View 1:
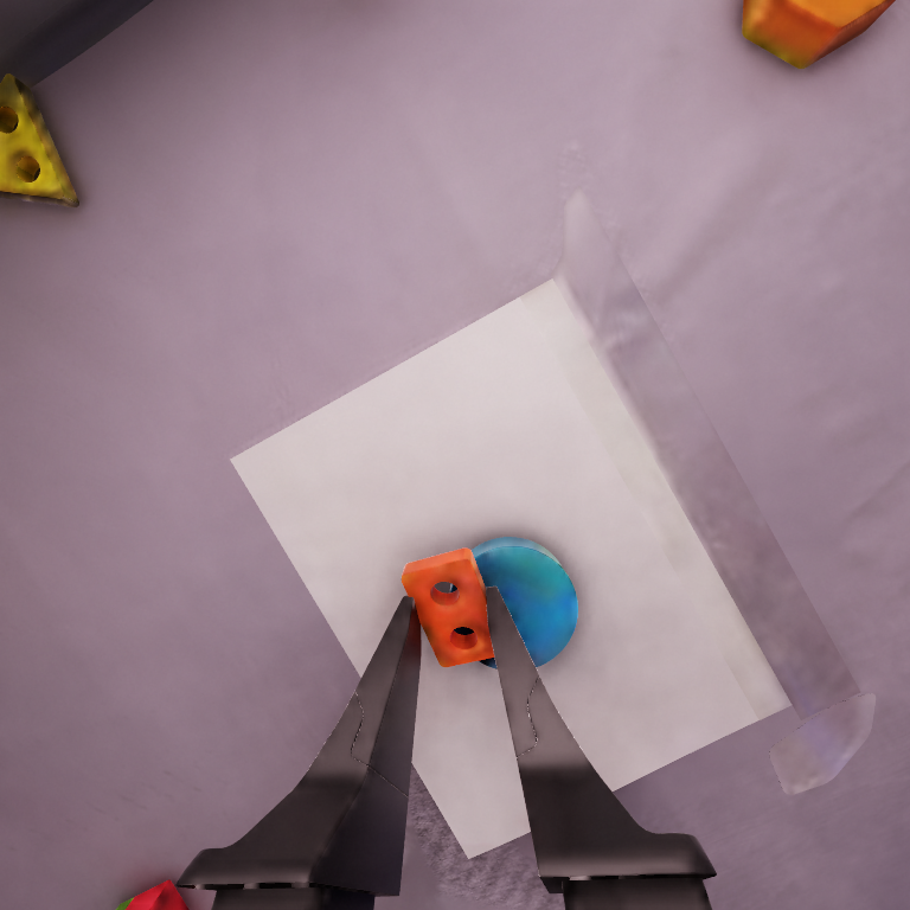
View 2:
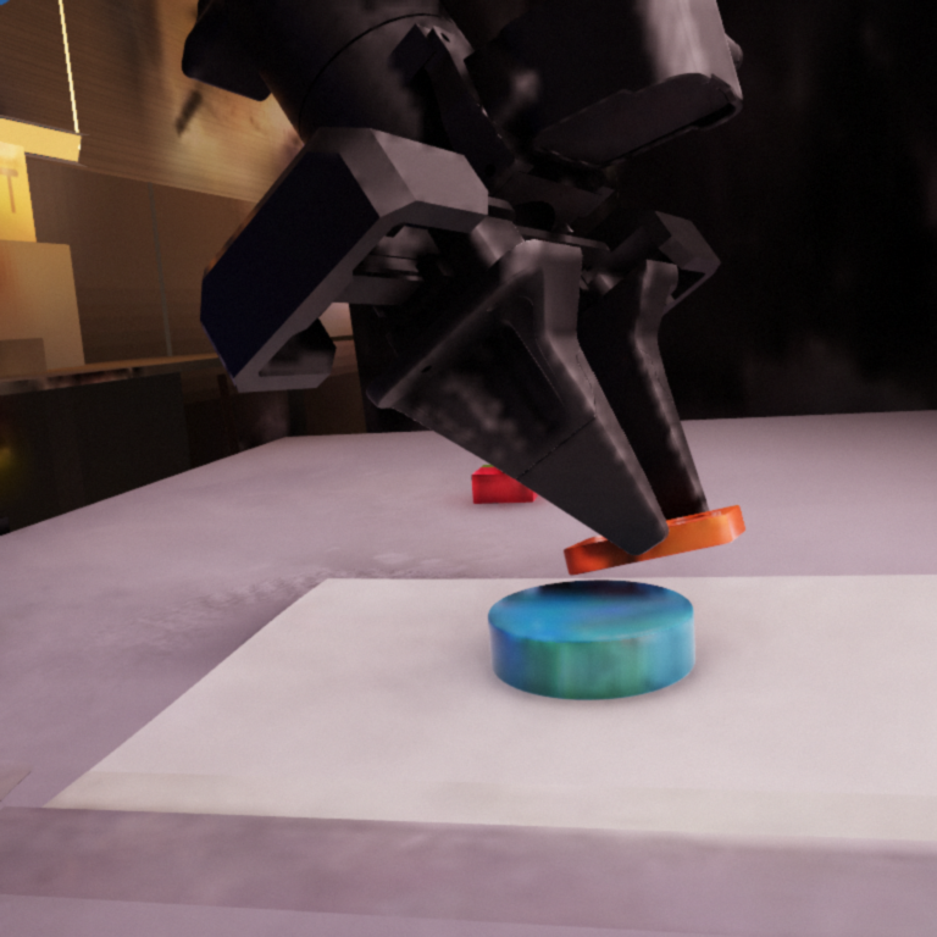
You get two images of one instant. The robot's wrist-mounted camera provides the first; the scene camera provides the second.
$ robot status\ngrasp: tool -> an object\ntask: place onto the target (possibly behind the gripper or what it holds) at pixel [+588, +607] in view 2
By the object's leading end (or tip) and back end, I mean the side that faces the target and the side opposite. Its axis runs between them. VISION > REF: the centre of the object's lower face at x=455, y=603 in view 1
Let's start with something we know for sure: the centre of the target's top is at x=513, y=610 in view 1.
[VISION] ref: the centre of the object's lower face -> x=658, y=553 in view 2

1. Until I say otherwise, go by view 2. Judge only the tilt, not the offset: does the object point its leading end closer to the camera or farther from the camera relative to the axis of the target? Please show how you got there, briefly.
Leading end at x=658, y=553
10 mm back along its center line: x=648, y=516
If it were straight, that would be at x=656, y=516
The difference has a component of 1.3 px farther from the camera
At about 0.82 px/mm, that's 1.3 / 0.82 = 1.6 mm
Its back end leans asin(1.6 / 10) = 9° that way, so its leading end points closer to the camera
Answer: Closer
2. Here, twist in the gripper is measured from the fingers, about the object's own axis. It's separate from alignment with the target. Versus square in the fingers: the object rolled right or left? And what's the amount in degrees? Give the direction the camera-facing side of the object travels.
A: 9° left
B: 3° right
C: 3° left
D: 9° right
D
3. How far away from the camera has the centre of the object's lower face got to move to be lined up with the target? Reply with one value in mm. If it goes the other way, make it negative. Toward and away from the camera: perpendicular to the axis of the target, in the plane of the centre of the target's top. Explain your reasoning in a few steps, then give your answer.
View 2: leading end at x=658, y=553, target at x=588, y=607
View 1: leading end at x=455, y=603, target at x=513, y=610
Let g be the gap along the axis, d the offset away from view 2's camera, and s the offset to the right in view 2
s ≈ 18.3 mm
In view 2 it looks 13.5 mm out along the axis: 0.95 g + 0.3 d - 0.01 s = 13.5
In view 1 it looks -20.2 mm across the axis (right is positive): -0.94 d - 0.34 s = -20.2
Solving: g = 9.7 mm, d = 14.9 mm
Answer: -14.9
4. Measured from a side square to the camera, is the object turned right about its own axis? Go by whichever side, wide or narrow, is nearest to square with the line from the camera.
No
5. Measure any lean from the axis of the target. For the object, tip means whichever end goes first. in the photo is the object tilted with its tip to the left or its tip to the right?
right
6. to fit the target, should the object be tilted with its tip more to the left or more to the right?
left
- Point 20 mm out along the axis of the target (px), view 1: x=519, y=638
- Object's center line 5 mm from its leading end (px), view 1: x=454, y=612
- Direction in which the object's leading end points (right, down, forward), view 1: [0.06, -0.32, 0.94]
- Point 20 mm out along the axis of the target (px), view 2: x=584, y=530
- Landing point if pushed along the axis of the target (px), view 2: x=659, y=588
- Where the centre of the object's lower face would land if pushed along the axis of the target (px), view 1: x=456, y=591
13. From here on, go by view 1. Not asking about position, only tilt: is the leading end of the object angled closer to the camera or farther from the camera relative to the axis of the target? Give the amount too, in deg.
Closer, 15°
